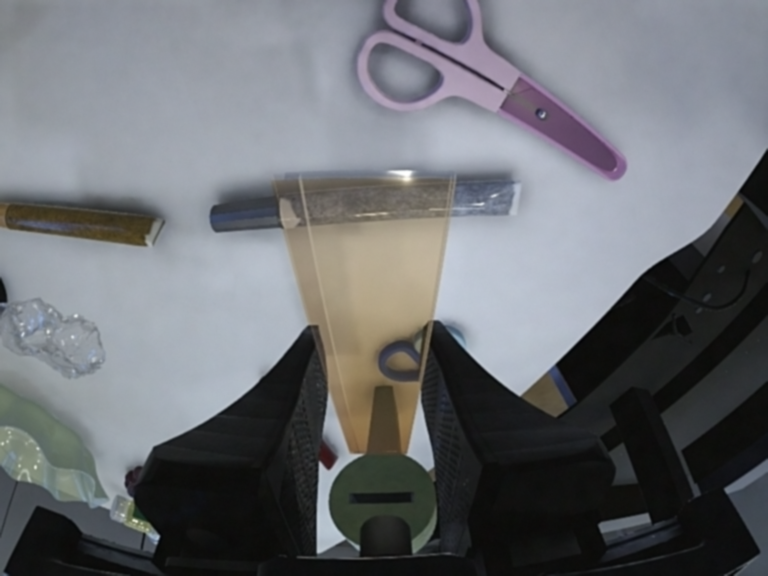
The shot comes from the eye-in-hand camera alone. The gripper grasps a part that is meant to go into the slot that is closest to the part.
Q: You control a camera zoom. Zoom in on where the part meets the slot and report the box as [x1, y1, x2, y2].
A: [260, 276, 560, 576]
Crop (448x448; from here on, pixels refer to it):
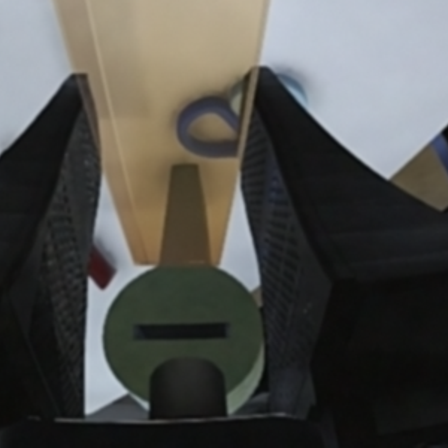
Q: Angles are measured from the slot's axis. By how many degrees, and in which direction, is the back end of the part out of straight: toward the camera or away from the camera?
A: 12.1°, toward the camera
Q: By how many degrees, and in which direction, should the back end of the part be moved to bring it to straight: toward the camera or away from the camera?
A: 12.1°, away from the camera
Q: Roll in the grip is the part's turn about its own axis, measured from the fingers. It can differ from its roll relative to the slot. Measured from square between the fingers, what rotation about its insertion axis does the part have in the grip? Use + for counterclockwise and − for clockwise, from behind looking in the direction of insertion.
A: -2.2°
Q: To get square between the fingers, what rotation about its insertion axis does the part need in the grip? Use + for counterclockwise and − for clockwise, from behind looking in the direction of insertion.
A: 2.2°
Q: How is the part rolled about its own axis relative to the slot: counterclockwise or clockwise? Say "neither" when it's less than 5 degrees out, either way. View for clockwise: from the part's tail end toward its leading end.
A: neither
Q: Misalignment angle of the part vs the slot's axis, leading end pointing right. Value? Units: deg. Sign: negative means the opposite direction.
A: -3.0
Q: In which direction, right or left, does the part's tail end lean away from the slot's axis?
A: Right
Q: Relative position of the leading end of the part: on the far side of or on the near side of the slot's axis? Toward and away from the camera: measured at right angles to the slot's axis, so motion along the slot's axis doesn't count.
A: Far side
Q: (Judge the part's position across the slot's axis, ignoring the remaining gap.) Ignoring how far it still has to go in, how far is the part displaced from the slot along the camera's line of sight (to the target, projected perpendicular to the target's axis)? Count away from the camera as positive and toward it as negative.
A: +12.7 mm
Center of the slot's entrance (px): (181, 331)
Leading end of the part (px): (176, 264)
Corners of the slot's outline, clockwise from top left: (137, 324), (225, 322), (226, 337), (136, 339)
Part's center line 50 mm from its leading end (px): (173, 217)
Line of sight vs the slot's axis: 19.5 degrees
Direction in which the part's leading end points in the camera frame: [0.00, 0.62, 0.79]
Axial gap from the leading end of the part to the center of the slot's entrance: 30.4 mm
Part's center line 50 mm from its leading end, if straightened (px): (151, 187)
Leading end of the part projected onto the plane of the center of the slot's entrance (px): (187, 296)
